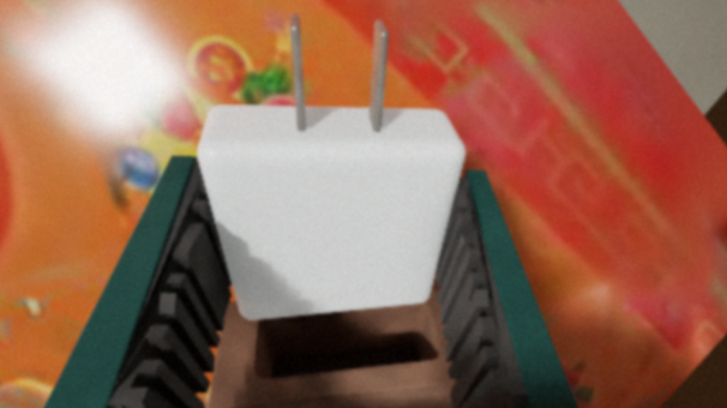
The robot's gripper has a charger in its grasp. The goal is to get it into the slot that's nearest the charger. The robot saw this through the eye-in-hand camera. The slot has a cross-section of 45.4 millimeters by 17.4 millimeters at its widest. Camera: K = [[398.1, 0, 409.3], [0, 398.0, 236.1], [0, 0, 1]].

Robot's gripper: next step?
Tilt the charger's back end 5° toward the camera, pivoting on its leading end. Roll it 2° clockwise, as seen from its back end. Shift the charger 3 mm right and 8 mm toward the camera. Then guide it straight in.
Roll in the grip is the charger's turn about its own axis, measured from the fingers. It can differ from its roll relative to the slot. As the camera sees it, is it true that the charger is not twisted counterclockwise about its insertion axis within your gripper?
No
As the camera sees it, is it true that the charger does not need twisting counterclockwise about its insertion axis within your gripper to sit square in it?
Yes
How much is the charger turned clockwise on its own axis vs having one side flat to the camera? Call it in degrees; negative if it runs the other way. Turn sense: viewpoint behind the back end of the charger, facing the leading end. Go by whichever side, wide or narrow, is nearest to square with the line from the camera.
-5
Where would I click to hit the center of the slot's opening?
[349, 336]
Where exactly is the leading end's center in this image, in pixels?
[338, 289]
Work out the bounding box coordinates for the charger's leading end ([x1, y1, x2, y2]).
[243, 261, 428, 325]
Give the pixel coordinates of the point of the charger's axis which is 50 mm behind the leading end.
[339, 98]
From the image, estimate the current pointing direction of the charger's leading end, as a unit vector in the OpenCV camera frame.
[-0.12, 0.73, 0.67]
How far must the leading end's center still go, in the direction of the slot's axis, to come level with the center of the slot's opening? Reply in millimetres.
9 mm
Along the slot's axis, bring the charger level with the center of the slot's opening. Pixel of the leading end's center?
[338, 308]
